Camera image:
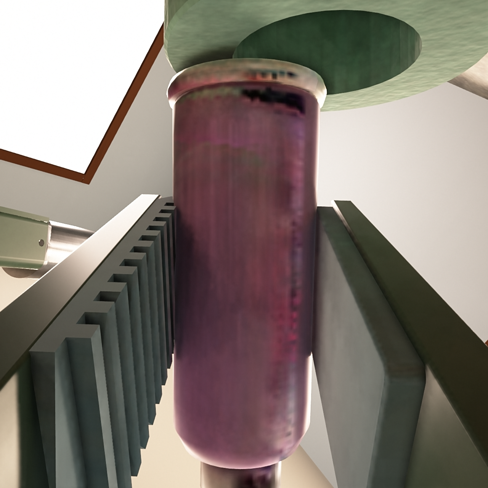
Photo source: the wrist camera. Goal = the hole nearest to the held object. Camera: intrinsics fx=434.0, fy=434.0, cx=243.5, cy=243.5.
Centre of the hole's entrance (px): (323, 61)
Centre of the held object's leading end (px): (246, 88)
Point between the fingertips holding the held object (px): (244, 262)
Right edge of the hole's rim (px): (418, 58)
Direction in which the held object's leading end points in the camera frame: [0.00, -1.00, -0.03]
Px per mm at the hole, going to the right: 6.5
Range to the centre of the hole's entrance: 7.5 cm
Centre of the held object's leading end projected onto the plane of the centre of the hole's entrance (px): (246, 80)
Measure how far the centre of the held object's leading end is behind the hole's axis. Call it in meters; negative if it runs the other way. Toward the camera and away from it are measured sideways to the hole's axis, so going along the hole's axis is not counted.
+0.0065
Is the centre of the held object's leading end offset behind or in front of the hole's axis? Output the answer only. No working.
Behind
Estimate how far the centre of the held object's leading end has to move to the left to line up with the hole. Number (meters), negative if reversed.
-0.0126
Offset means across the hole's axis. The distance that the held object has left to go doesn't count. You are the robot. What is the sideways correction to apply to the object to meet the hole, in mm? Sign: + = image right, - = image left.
+12.6 mm
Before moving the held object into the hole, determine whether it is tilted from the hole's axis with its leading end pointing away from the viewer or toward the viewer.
Toward
